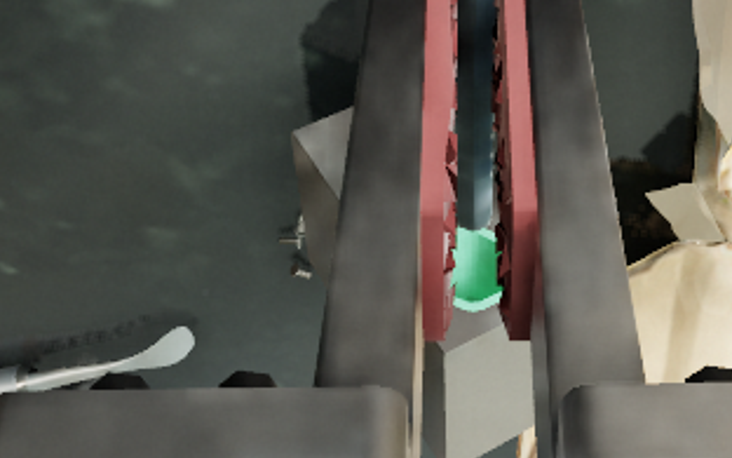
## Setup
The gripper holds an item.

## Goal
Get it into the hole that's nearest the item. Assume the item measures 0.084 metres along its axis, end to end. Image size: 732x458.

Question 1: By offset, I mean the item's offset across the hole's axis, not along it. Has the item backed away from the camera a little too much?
Yes
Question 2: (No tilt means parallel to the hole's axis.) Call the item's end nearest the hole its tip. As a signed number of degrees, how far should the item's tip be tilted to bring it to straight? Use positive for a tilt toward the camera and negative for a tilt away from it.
-4.9°
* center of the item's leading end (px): (472, 222)
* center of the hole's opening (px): (471, 266)
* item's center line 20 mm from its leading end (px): (474, 103)
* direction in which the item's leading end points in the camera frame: [-0.06, 0.72, 0.69]
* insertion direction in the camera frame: [-0.06, 0.66, 0.75]
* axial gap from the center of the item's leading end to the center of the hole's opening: 7.1 mm
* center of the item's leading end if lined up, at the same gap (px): (471, 232)
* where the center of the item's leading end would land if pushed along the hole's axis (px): (472, 256)
